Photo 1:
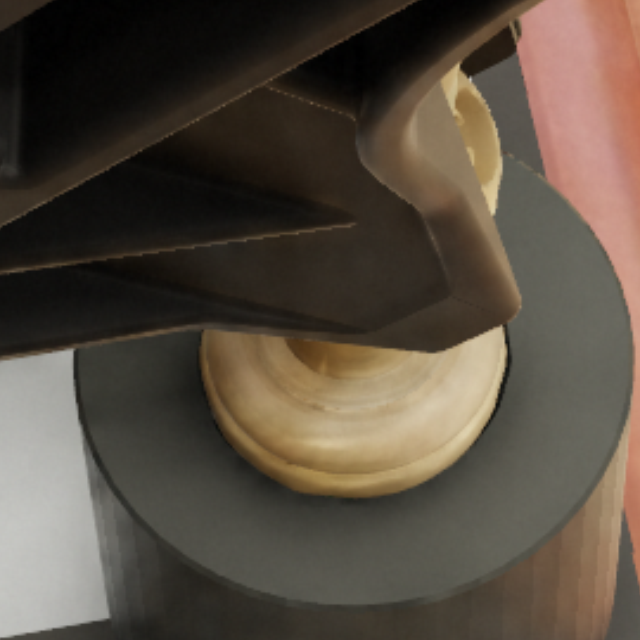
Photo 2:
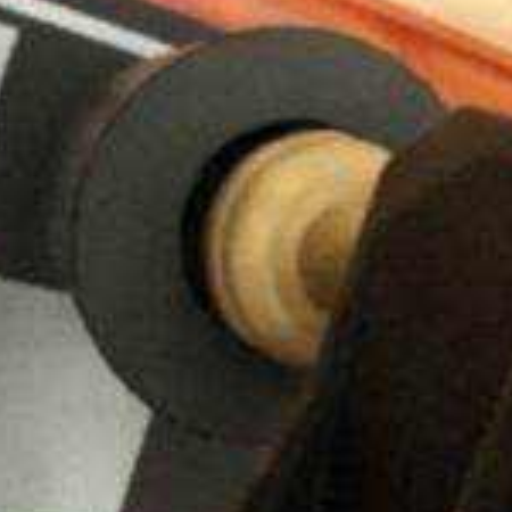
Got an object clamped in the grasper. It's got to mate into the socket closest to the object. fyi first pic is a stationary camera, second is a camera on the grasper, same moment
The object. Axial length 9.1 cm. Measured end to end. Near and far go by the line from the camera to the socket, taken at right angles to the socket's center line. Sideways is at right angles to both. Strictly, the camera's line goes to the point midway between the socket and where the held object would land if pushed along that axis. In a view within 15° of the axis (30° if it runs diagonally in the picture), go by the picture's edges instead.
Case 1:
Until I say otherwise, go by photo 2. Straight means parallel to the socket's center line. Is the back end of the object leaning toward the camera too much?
No
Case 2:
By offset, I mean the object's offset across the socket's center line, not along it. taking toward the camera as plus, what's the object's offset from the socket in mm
-1.6 mm
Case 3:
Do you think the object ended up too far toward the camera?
No
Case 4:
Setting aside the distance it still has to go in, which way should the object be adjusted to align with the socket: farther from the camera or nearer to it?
Nearer
